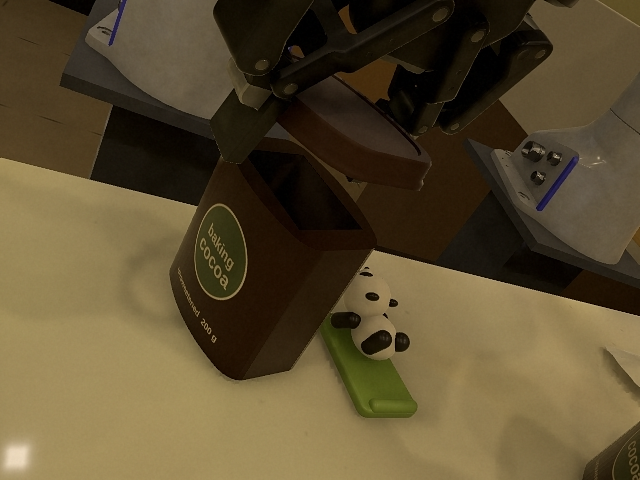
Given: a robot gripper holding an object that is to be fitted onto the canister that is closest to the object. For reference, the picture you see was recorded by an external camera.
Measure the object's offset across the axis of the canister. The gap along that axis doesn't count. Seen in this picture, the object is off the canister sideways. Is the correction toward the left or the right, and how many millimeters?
Toward the right, 7 mm

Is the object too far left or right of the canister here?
left

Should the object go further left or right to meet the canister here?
right

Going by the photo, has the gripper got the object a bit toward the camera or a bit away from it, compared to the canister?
A bit toward the camera, 27 mm.

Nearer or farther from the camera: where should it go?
farther

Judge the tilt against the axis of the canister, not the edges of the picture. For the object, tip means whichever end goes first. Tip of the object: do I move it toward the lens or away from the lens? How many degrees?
Away from the lens, 6°

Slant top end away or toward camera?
toward

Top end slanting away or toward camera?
away
